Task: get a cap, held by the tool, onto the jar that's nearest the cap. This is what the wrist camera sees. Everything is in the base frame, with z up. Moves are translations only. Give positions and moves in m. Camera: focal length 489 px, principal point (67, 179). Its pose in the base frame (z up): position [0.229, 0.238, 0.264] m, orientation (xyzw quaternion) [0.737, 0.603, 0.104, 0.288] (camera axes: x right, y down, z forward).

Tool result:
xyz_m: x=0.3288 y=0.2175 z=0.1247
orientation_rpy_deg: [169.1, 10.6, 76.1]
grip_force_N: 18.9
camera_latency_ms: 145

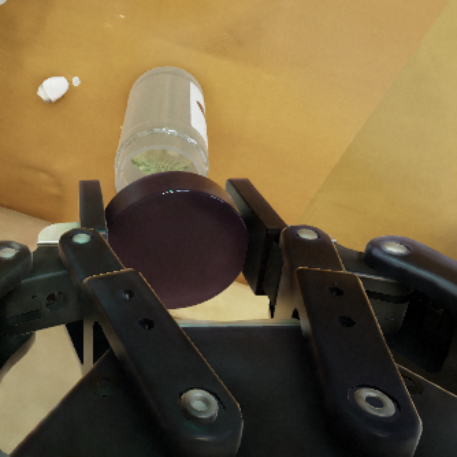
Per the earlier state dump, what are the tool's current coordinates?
x=0.3288 y=0.2175 z=0.1247

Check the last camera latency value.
145 ms
